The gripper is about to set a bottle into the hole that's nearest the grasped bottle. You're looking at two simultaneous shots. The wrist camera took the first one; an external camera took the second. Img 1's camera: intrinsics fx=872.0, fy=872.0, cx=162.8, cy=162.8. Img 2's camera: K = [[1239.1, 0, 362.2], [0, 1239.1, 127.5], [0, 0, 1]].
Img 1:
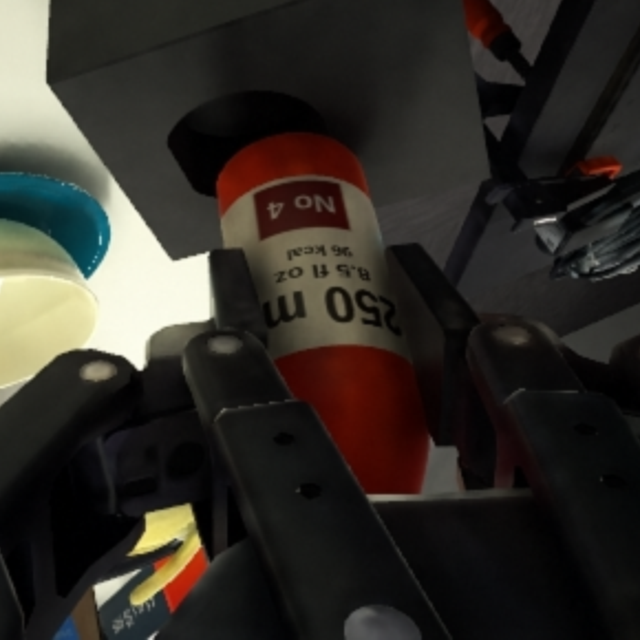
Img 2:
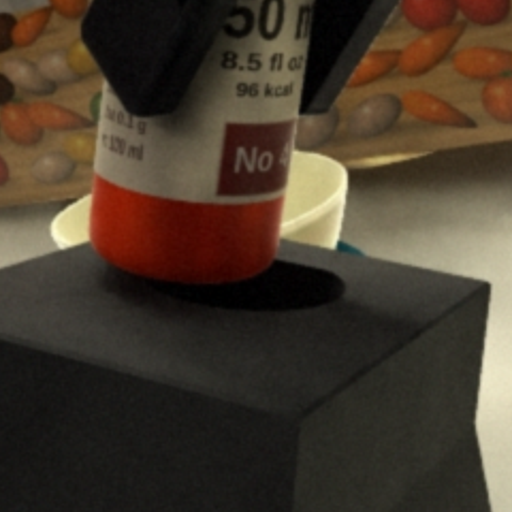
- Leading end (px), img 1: (286, 177)
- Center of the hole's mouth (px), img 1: (246, 149)
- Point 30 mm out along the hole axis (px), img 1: (263, 263)
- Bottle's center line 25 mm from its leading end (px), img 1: (304, 267)
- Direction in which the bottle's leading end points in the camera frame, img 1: [-0.05, -0.72, 0.69]
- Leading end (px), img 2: (181, 258)
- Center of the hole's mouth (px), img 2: (245, 278)
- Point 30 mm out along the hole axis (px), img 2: (259, 110)
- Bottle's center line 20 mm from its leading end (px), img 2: (195, 146)
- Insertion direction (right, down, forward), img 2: [-0.10, 0.98, 0.15]
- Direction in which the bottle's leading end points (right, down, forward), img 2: [-0.14, 0.97, 0.19]
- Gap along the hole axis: 3.1 mm
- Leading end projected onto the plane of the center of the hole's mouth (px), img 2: (180, 275)
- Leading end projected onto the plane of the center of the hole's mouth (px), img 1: (284, 166)

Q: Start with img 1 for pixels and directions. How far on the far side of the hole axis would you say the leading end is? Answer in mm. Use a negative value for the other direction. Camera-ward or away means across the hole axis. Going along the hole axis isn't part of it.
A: 8.3

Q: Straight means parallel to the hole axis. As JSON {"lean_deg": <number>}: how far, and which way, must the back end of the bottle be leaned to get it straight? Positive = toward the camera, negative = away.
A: {"lean_deg": -3}

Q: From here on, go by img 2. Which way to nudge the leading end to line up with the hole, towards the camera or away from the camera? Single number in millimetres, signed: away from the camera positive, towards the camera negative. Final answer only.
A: 0.7
